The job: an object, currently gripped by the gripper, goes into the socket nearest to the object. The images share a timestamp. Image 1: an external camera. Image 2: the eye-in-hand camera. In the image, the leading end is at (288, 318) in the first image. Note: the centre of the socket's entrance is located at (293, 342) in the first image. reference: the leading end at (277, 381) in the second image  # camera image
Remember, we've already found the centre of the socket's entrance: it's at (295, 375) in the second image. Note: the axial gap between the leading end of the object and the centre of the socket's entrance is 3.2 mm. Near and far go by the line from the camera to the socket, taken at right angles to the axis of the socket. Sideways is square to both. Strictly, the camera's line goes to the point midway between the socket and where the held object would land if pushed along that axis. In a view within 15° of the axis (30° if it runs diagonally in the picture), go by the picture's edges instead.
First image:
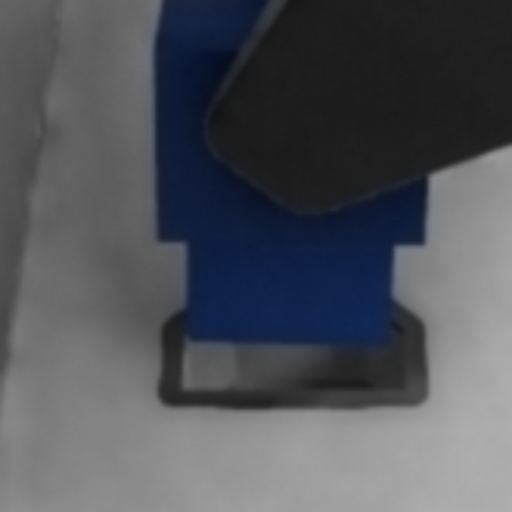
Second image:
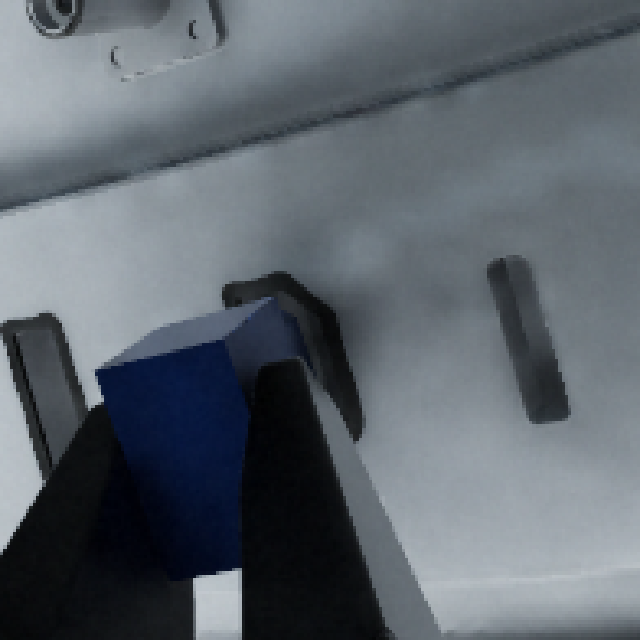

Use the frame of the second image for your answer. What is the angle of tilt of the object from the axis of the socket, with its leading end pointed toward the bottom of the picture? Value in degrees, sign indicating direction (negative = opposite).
-7
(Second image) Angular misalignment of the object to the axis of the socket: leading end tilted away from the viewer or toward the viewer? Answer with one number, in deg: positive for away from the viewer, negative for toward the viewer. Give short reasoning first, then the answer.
Leading end at (277, 381)
20 mm back along its center line: (218, 442)
If it were straight, that would be at (153, 441)
The difference has a component of 48.8 px toward the viewer
At about 7.86 px/mm, that's 48.8 / 7.86 = 6.2 mm
Its rear end leans asin(6.2 / 20) = 18° that way, so its leading end points away from the viewer
Answer: +18
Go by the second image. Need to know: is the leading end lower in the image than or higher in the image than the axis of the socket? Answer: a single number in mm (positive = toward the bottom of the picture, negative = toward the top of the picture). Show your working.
Leading end at (277, 381), socket at (295, 375)
Gap along the axis ≈ 3.2 mm
Pushed straight in, it lands at (295, 373)
Its miss has a component of 2.5 px toward the top of the picture
Scale that way ≈ 9.44 px/mm
Offset = 2.5 / 9.44 = 0.3 mm
Answer: -0.3
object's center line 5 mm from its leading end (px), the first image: (289, 265)
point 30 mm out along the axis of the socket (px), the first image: (275, 81)
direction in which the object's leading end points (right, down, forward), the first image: [0.04, 0.87, 0.49]
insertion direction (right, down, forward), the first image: [0.13, 0.66, 0.74]
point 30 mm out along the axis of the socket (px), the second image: (105, 466)
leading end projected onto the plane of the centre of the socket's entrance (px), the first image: (290, 342)
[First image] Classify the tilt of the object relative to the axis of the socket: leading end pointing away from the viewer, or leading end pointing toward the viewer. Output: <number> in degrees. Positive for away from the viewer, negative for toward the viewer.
-19
